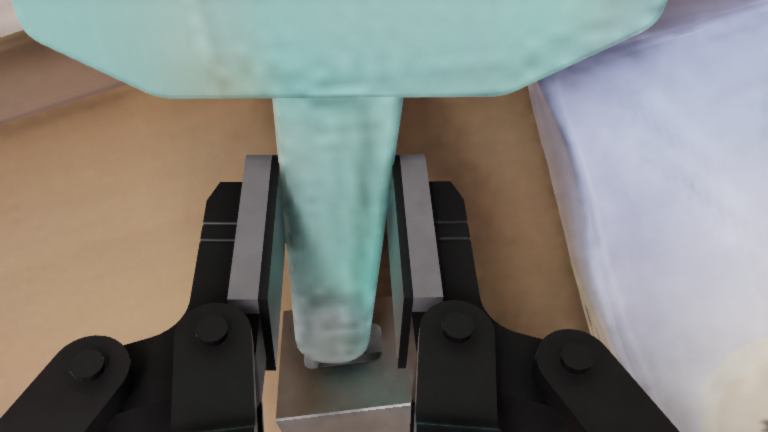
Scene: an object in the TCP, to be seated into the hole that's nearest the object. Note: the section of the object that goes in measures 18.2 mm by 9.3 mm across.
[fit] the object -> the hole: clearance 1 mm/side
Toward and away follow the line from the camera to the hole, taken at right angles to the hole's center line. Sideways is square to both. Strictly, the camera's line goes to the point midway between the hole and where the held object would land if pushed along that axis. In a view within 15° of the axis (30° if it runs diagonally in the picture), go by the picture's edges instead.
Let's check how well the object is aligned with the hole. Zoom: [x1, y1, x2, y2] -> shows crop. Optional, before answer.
[200, 162, 470, 432]
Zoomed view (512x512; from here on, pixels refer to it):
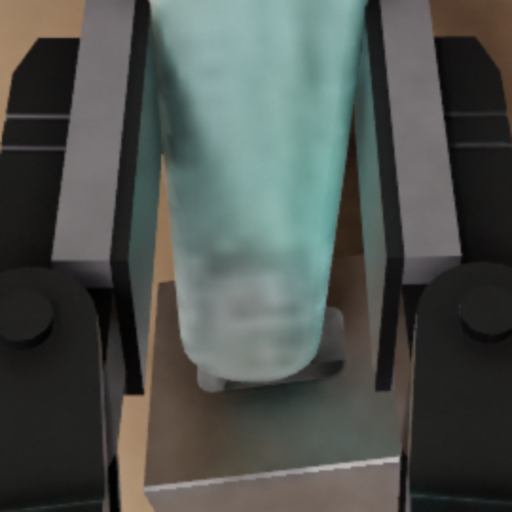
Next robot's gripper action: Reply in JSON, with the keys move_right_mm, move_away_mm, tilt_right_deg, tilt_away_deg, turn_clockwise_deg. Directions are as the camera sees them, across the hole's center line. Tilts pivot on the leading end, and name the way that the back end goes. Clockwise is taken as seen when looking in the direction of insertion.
{"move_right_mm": 2.8, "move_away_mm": 2.8, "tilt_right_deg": -15, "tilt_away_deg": 1, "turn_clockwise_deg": 1}
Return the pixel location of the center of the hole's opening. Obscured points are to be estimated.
[270, 348]
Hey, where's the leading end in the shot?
[252, 359]
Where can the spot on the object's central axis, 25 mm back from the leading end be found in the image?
[254, 232]
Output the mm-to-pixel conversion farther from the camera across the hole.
6.1
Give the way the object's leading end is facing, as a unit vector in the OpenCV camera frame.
[-0.05, 0.72, 0.69]
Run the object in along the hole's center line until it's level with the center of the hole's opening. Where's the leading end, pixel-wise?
[258, 372]
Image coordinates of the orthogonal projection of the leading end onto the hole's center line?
[265, 334]
